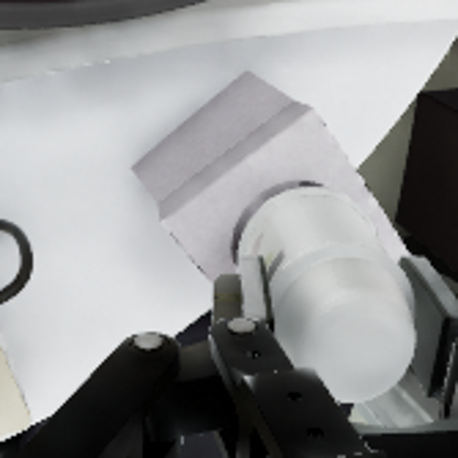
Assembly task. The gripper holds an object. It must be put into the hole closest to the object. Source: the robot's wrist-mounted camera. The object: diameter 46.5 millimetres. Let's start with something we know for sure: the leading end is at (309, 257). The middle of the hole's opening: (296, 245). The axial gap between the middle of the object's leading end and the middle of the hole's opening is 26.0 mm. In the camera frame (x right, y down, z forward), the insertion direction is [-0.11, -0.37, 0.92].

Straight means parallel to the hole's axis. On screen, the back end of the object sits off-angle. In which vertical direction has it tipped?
Up
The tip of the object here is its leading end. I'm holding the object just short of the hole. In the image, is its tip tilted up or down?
Down
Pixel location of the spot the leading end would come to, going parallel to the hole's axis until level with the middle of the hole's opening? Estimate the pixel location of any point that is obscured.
(290, 234)
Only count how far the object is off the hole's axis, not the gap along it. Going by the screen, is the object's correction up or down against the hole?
The correction is down on the screen.
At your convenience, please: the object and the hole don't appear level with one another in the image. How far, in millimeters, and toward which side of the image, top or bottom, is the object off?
Toward the top, 4.2 mm
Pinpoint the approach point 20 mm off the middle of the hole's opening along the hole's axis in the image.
(311, 263)
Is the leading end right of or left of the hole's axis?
left
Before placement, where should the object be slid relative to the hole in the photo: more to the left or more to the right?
It should be slid more to the right.
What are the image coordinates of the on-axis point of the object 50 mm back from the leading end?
(340, 317)
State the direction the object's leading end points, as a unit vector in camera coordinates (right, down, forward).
[0.00, -0.34, 0.94]
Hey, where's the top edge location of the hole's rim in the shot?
(299, 180)
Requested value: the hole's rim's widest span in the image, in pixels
132 px
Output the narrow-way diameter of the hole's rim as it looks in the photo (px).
121 px
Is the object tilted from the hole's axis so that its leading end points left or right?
right
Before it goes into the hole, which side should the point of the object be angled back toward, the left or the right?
It should be angled back toward the left.
